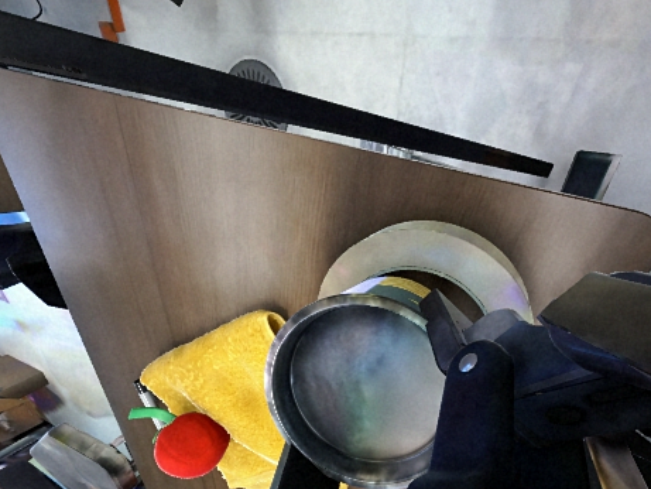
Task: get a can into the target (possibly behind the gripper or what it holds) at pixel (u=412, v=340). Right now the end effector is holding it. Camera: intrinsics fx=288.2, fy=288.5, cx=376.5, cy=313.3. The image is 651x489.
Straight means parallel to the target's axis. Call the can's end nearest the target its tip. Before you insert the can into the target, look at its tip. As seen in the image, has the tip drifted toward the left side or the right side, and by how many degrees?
The left side, 2.1 degrees
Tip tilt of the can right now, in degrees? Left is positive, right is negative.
+2.1°
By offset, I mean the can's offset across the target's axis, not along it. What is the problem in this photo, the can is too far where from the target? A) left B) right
A
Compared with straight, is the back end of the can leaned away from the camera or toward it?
Toward the camera
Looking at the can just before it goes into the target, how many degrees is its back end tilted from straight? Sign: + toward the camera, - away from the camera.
+14.9°
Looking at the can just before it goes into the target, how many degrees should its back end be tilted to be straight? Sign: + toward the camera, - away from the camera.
-14.9°
